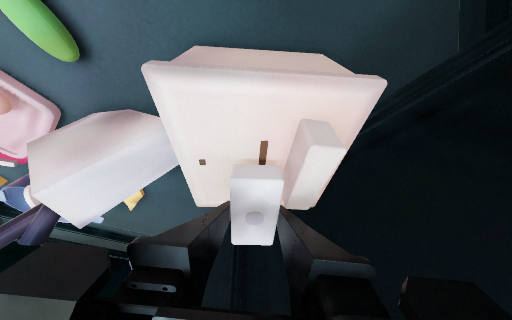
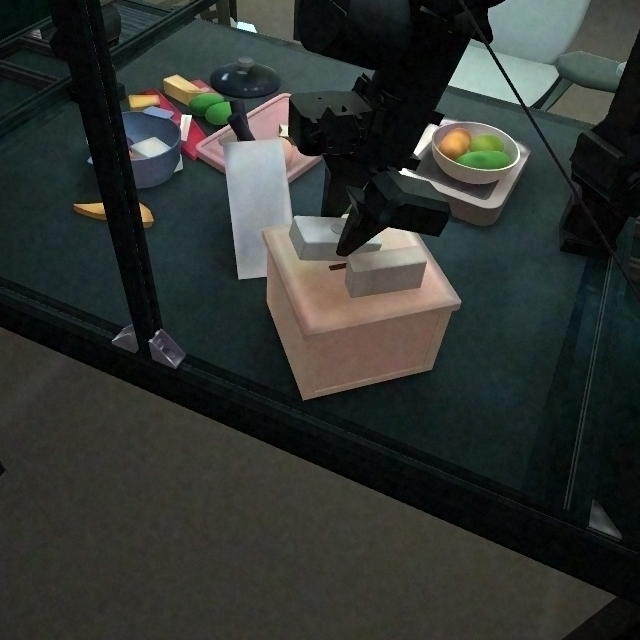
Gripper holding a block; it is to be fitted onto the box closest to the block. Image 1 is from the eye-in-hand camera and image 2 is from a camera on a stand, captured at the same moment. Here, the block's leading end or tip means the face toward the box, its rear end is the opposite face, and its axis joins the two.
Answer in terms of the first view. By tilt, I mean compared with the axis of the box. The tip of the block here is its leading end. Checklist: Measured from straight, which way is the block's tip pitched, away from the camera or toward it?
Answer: The tip is pitched 13° away from the camera.

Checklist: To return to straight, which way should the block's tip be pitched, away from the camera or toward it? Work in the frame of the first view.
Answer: The tip should be pitched 13° toward the camera.

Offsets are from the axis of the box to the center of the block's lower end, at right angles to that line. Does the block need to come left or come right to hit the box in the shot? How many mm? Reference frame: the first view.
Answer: Right, 7.9 mm

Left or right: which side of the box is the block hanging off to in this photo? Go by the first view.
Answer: left

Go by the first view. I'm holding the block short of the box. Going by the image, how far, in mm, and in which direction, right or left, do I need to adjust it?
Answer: 7.9 mm, right

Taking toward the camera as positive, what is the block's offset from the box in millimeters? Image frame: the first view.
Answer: -26.4 mm
